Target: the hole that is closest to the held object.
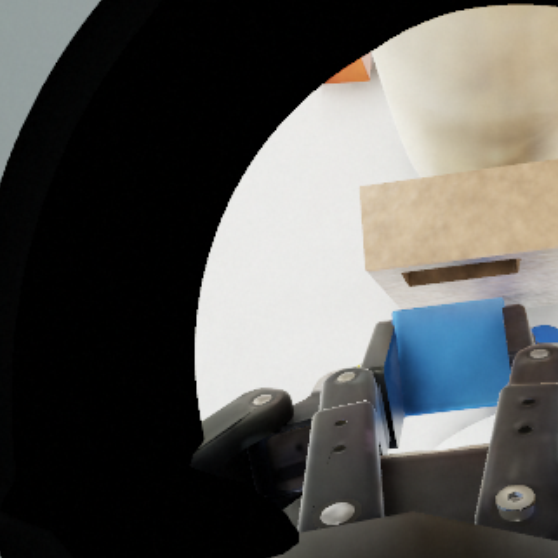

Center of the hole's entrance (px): (461, 273)
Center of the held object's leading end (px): (446, 307)
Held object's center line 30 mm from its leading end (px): (459, 410)
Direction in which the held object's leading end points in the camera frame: [-0.11, -0.95, 0.29]
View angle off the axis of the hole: 77°
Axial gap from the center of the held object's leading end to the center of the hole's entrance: 11.9 mm
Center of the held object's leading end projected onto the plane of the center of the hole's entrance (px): (442, 269)
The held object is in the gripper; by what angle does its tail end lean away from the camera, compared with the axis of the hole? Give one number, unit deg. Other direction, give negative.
1
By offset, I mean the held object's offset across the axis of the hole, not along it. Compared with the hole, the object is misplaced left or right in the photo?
Left
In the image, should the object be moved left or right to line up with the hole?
Right
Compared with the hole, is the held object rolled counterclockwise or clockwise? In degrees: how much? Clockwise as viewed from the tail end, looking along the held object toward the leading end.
Clockwise, 5°
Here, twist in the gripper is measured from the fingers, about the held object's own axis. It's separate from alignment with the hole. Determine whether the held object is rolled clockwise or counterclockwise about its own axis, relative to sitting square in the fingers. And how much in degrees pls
Clockwise, 6°
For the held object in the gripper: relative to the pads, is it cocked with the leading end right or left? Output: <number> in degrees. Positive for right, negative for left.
0
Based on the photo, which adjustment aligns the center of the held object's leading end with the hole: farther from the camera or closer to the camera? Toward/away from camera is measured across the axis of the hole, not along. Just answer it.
Farther
